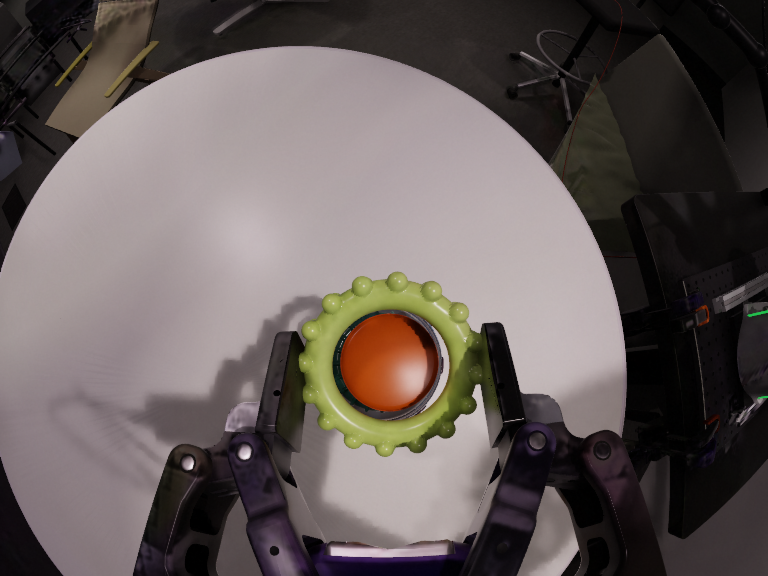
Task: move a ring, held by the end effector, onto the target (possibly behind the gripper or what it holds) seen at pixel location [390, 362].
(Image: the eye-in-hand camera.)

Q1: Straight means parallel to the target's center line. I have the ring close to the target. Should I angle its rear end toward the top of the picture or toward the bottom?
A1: Top
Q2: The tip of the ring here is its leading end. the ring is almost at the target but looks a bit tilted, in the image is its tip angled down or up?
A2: its tip is angled up.
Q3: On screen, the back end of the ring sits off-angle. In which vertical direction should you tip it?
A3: Up
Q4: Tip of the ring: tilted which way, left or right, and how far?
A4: 5.2° to the right
